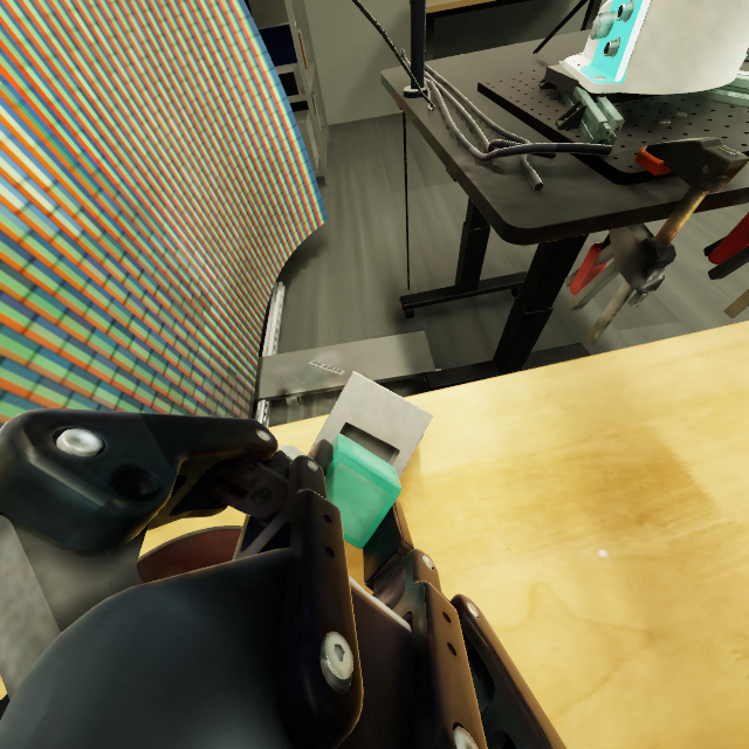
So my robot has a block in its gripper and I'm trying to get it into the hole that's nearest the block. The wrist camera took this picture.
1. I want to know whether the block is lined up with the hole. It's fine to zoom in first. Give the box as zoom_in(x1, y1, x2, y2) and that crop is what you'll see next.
zoom_in(230, 390, 430, 590)
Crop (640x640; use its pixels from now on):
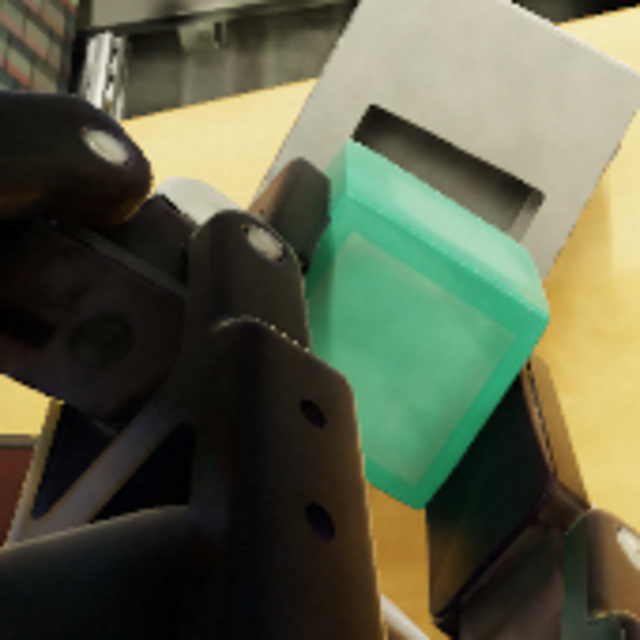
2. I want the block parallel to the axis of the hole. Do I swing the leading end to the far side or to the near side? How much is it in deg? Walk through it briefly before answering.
If it were straight, the block would be seen about 20° from end-on
It's seen about 22° from end-on
Its back end leans 22 - 20 = 2° to the far side, so its leading end points to the near side
=> 2 deg to the far side
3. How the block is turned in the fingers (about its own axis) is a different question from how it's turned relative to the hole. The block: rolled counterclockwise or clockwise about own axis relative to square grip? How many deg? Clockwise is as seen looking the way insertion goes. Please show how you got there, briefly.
Across its leading end, its midline runs from (290, 219) to (473, 335)
Square in the fingers, that would run from (299, 207) to (464, 347)
So it's rolled about 8° counterclockwise
=> 8 deg counterclockwise
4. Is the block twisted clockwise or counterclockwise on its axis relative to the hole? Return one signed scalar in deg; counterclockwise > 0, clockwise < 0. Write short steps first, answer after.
Across its leading end, its midline runs from (290, 219) to (473, 335)
Matched to the hole, that would run from (285, 228) to (479, 327)
So it's rolled about 6° clockwise
=> -6
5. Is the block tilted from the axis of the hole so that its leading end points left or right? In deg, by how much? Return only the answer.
2 deg left
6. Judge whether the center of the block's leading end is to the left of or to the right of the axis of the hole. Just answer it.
left
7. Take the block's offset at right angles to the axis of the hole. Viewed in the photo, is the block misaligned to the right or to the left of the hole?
Left
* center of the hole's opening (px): (414, 229)
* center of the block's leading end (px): (382, 277)
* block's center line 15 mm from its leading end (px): (379, 319)
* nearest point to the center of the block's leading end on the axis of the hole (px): (409, 289)
